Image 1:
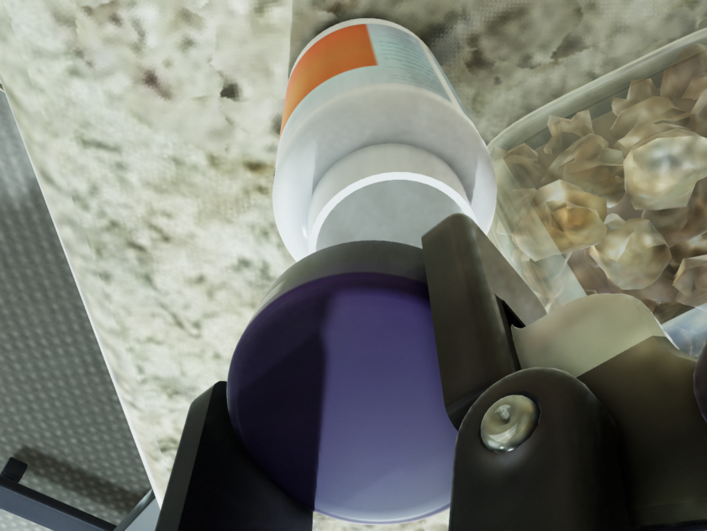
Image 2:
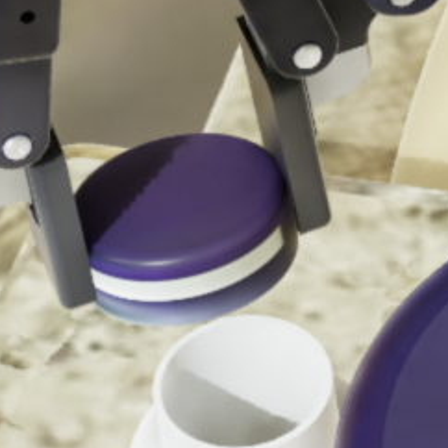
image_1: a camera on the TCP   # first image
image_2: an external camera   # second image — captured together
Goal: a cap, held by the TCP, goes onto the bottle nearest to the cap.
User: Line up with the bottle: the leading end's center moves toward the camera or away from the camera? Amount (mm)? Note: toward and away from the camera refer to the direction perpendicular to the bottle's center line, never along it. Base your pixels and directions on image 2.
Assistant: toward, 2.6 mm
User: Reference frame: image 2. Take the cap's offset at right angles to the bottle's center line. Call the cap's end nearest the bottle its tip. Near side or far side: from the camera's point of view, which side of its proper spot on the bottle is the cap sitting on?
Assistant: Far side
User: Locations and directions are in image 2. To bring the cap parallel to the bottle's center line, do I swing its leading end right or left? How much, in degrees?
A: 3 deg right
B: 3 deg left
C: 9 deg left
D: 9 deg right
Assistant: B
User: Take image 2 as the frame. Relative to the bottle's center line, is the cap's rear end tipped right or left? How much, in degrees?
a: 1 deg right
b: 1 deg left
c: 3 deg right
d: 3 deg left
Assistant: d
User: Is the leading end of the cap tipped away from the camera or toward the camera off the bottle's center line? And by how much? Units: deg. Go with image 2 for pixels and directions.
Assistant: toward, 11 deg
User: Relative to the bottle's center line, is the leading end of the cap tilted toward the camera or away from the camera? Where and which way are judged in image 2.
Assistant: toward
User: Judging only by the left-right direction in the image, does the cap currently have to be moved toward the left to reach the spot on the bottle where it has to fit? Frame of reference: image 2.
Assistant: No
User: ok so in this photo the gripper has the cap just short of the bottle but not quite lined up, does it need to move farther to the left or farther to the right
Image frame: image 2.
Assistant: farther to the right
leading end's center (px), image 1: (376, 360)
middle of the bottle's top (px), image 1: (394, 252)
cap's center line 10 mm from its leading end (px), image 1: (370, 395)
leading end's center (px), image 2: (190, 259)
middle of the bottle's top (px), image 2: (242, 382)
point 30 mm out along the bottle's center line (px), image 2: (223, 275)
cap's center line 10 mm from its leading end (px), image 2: (179, 214)
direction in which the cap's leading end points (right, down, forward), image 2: [0.20, 0.82, 0.54]
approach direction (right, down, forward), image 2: [0.13, 0.71, 0.70]
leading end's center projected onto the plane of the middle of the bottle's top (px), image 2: (212, 377)
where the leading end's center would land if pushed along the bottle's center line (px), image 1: (364, 255)
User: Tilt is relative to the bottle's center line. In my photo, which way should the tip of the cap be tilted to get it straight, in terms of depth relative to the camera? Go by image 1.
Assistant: Toward the camera
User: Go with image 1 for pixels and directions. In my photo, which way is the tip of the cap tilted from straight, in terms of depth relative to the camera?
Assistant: Away from the camera
